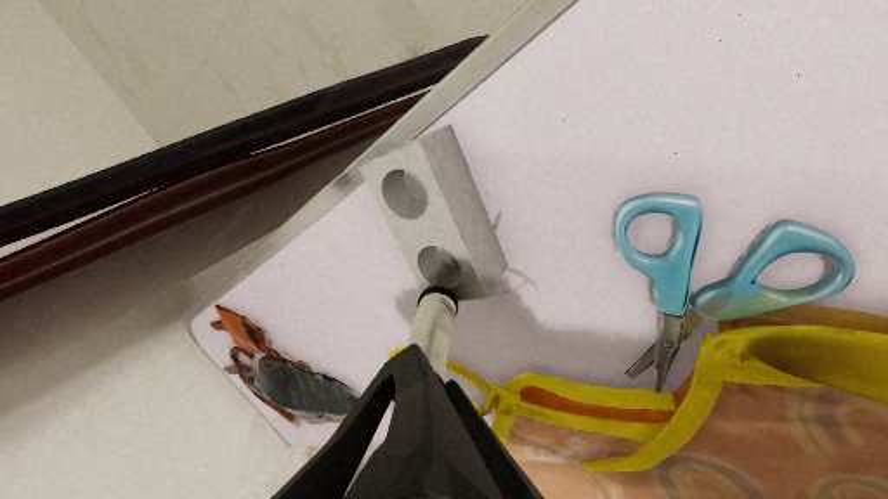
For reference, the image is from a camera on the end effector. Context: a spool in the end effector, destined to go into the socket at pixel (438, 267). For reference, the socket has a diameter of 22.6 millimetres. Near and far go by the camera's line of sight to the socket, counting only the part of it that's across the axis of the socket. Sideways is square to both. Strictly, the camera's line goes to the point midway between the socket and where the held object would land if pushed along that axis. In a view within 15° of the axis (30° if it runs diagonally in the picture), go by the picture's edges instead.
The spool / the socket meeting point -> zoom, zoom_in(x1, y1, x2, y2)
zoom_in(340, 230, 520, 410)
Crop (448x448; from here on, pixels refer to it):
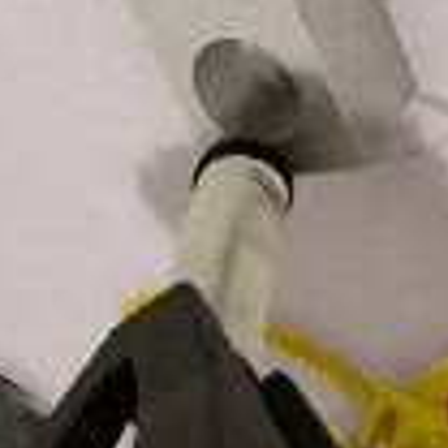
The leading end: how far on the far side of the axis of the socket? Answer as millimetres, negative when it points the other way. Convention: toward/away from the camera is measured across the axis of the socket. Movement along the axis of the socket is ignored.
+12
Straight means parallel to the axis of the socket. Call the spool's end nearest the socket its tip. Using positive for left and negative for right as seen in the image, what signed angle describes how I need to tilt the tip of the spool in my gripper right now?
-15°
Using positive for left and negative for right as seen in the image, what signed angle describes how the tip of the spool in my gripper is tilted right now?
15°
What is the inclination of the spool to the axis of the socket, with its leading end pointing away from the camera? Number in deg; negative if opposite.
+14
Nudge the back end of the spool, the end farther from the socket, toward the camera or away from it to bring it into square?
Away from it
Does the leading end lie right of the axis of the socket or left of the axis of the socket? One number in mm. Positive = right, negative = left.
+10
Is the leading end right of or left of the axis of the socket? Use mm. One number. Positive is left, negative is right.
-10
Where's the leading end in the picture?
(245, 177)
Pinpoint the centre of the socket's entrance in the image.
(245, 92)
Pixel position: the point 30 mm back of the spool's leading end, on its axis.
(220, 292)
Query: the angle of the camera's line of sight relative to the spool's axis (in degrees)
37°
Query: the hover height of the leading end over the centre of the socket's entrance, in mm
5 mm
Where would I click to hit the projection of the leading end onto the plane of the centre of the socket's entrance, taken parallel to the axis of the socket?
(258, 160)
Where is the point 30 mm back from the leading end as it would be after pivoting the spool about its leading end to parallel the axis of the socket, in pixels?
(159, 288)
